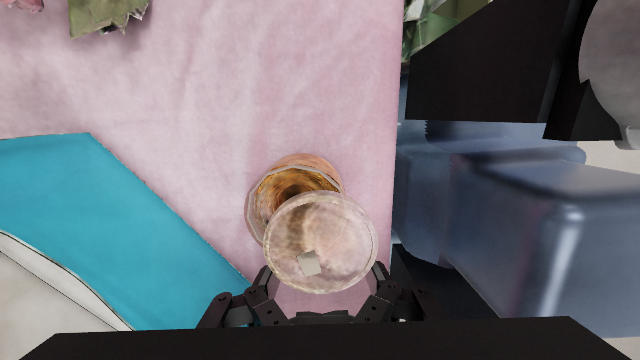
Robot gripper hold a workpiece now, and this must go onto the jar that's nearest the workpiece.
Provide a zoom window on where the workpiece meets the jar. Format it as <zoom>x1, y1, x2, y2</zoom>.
<zoom>200, 110, 450, 360</zoom>
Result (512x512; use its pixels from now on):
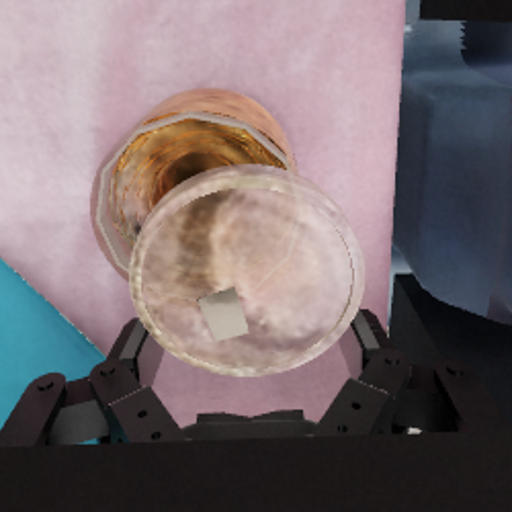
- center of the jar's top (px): (199, 215)
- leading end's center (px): (246, 268)
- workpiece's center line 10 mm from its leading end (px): (247, 283)
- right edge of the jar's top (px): (300, 225)
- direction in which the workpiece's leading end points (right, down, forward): [-0.01, -0.30, 0.95]
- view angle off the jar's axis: 27 degrees
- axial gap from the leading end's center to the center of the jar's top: 3 mm
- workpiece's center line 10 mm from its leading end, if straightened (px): (246, 283)
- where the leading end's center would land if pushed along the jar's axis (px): (246, 263)
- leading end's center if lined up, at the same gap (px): (198, 219)
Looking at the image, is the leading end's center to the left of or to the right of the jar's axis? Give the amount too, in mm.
right, 21 mm
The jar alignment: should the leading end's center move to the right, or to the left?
left
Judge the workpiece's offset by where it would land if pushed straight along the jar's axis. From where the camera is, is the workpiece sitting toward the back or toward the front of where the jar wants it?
back
